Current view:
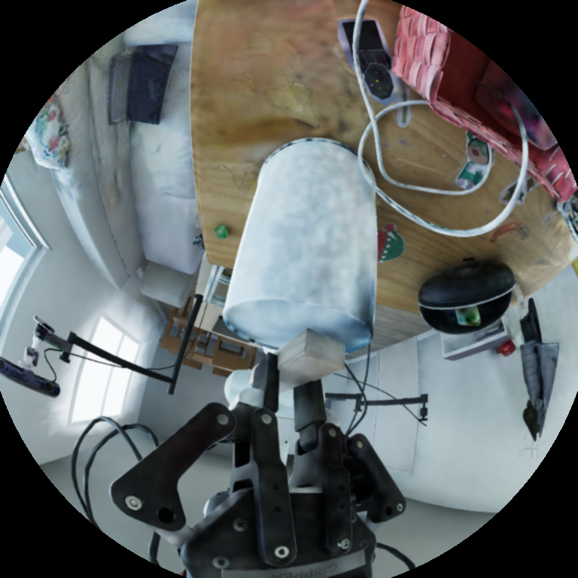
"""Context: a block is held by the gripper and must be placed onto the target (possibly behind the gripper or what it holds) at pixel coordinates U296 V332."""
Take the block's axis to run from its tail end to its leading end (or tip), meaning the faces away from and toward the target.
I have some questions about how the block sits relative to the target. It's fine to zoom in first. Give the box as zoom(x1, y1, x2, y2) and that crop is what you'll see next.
zoom(160, 230, 440, 510)
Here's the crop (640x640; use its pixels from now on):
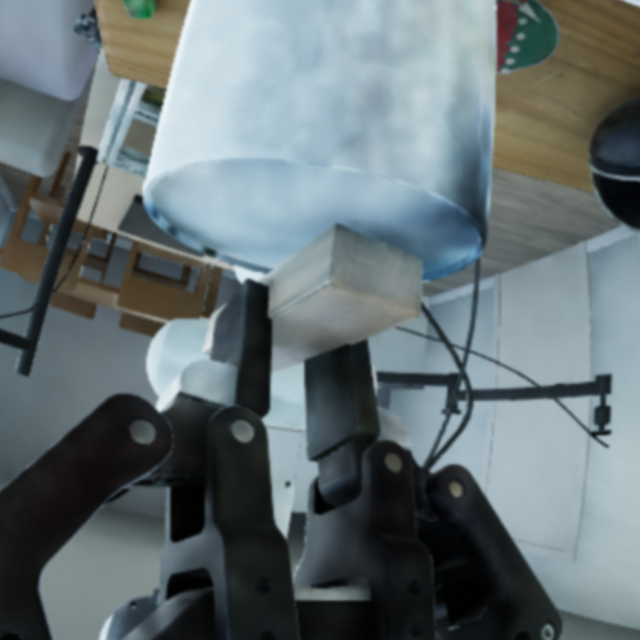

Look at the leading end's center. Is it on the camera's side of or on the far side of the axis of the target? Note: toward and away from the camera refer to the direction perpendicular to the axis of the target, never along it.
far side

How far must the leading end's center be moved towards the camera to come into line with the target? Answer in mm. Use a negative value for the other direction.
24

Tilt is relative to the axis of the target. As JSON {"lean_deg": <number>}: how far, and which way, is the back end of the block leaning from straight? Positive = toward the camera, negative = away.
{"lean_deg": 12}

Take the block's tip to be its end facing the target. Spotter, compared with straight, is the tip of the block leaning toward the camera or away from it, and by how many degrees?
Away from the camera, 12°

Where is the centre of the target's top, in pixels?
(312, 234)

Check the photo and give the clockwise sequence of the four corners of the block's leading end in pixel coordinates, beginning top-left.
(211, 312), (336, 220), (423, 258), (275, 335)

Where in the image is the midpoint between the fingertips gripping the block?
(289, 320)

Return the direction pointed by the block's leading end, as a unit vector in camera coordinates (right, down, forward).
[0.16, -0.71, 0.68]

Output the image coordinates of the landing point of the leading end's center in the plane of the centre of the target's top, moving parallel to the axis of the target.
(303, 261)
